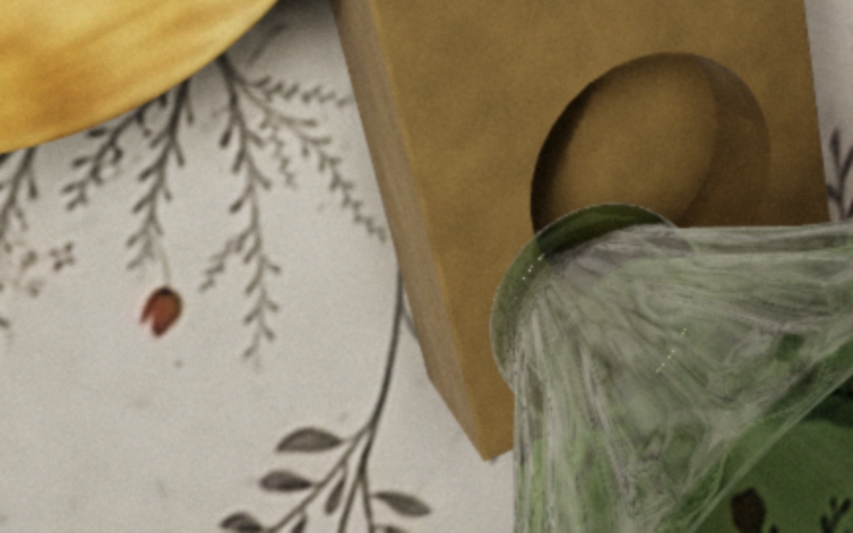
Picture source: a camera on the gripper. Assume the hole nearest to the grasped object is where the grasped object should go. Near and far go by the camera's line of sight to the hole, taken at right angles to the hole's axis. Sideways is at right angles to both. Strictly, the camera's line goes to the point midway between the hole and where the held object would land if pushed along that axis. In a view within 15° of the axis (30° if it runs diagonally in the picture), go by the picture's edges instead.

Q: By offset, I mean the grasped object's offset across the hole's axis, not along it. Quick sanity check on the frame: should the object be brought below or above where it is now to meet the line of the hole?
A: Above

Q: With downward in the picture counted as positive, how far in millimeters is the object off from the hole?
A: +18 mm
